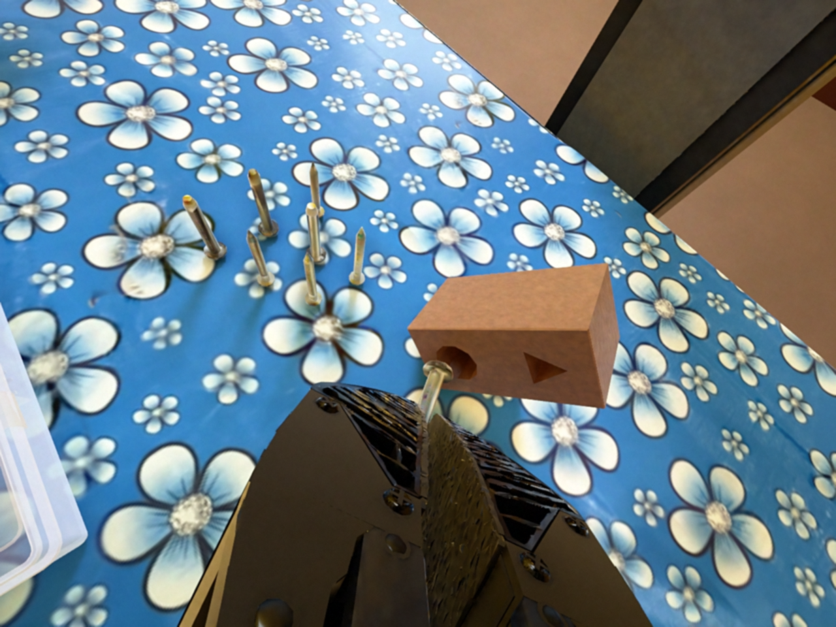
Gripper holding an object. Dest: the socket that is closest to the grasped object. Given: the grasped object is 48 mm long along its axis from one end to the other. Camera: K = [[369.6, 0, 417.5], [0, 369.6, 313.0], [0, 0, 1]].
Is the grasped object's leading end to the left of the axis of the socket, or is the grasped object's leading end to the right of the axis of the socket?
Left
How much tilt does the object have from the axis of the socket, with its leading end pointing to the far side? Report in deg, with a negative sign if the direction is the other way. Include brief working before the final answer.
Leading end at (440, 366)
10 mm back along its center line: (432, 388)
If it were straight, that would be at (427, 385)
The difference has a component of 0.4 px to the far side
At about 1.51 px/mm, that's 0.4 / 1.51 = 0.3 mm
Its rear end leans asin(0.3 / 10) = 2° that way, so its leading end points to the near side
Final answer: -2
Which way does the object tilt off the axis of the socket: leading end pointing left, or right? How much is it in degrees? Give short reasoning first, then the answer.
Leading end at (440, 366)
10 mm back along its center line: (432, 388)
If it were straight, that would be at (427, 385)
The difference has a component of 5.3 px right
At about 2.83 px/mm, that's 5.3 / 2.83 = 1.9 mm
Its rear end leans asin(1.9 / 10) = 11° that way, so its leading end points left
Final answer: 11 degrees left
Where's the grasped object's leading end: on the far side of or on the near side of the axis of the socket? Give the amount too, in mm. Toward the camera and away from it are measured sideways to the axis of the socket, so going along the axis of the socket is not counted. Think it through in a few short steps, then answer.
Leading end at (440, 366), socket at (456, 363)
Gap along the axis ≈ 0.9 mm
Pushed straight in, it lands at (441, 365)
Its miss has a component of 9.8 px to the far side
Scale that way ≈ 1.62 px/mm
Offset = 9.8 / 1.62 = 6.0 mm
Final answer: 6.0 mm to the far side
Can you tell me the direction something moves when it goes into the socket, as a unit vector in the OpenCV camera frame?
[0.48, -0.59, 0.65]
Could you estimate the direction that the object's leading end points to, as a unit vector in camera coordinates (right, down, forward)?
[0.32, -0.70, 0.64]
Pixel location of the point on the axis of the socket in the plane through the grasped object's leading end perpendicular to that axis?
(455, 364)
